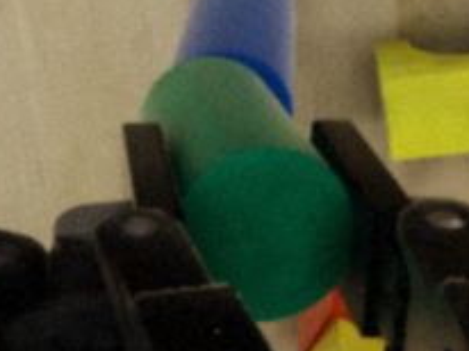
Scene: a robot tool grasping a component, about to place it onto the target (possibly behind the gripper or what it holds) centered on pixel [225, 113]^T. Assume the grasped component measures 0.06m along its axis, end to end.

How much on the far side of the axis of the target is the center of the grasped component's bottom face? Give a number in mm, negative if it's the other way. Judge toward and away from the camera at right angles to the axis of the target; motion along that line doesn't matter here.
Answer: -0.5

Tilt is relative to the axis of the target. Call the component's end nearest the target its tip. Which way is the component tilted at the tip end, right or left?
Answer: Left

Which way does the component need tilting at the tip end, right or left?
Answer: Right

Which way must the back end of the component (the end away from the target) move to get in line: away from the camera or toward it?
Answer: Away from the camera

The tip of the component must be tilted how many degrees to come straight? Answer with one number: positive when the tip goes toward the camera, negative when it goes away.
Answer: +12°

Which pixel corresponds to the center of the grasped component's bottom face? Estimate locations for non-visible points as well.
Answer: [207, 121]

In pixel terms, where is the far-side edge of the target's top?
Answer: [215, 170]

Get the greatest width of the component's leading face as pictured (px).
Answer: 136

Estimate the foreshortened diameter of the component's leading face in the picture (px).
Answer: 128

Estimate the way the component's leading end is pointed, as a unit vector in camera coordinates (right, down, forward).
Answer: [-0.06, -0.25, 0.97]

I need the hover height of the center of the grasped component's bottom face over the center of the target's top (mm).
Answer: 6.5

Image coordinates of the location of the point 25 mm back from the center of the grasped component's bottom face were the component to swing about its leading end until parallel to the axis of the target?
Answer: [195, 181]

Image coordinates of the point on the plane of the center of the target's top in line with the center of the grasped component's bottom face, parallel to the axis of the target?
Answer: [209, 108]
